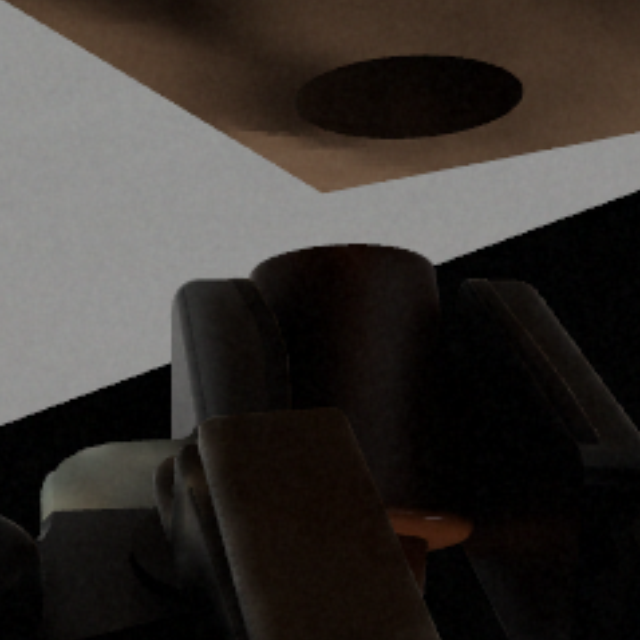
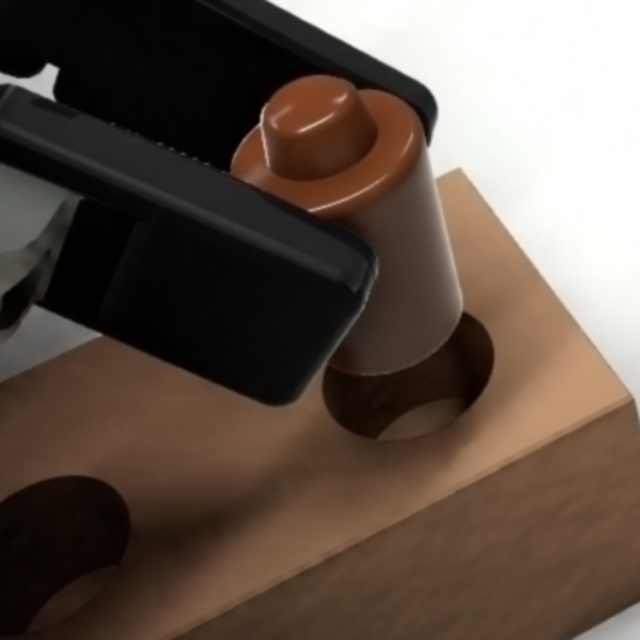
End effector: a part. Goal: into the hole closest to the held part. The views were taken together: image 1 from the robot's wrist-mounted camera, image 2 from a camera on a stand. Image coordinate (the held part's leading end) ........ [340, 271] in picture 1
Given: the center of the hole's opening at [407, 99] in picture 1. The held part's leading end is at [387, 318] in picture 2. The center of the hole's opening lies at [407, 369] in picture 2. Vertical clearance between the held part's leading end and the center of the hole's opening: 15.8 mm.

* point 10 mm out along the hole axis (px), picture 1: [414, 200]
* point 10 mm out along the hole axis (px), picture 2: [385, 311]
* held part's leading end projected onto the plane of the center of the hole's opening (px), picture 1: [332, 111]
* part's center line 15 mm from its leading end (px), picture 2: [349, 215]
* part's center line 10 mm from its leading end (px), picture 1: [348, 378]
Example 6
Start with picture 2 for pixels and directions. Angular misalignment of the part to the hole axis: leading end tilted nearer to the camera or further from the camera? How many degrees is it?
1° nearer
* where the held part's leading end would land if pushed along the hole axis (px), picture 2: [422, 412]
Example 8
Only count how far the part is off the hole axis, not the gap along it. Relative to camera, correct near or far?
Far
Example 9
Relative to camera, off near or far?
Near
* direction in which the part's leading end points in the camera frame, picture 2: [0.20, 0.76, 0.62]
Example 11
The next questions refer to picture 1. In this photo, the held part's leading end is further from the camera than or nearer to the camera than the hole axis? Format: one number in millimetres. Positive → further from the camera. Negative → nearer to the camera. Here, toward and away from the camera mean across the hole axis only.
+2
